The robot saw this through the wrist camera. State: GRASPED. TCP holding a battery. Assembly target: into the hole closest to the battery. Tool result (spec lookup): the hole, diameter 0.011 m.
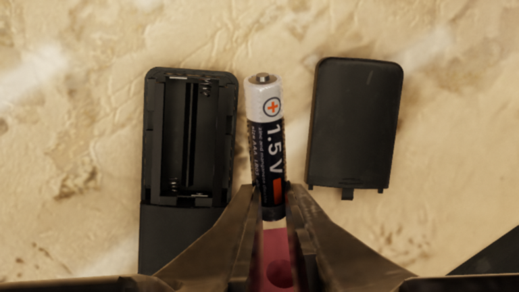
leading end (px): (271, 211)
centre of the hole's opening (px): (282, 273)
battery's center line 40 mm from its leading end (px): (263, 89)
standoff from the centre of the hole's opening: 24.1 mm
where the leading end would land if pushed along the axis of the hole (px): (260, 257)

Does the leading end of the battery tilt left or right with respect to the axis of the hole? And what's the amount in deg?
right, 14 degrees

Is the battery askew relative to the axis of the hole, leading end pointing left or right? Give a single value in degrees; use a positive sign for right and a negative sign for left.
14

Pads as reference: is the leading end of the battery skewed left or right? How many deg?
0 degrees

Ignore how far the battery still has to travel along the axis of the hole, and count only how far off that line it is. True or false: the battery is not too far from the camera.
False

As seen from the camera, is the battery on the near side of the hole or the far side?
far

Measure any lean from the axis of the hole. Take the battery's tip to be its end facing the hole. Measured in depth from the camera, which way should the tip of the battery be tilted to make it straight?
Away from the camera
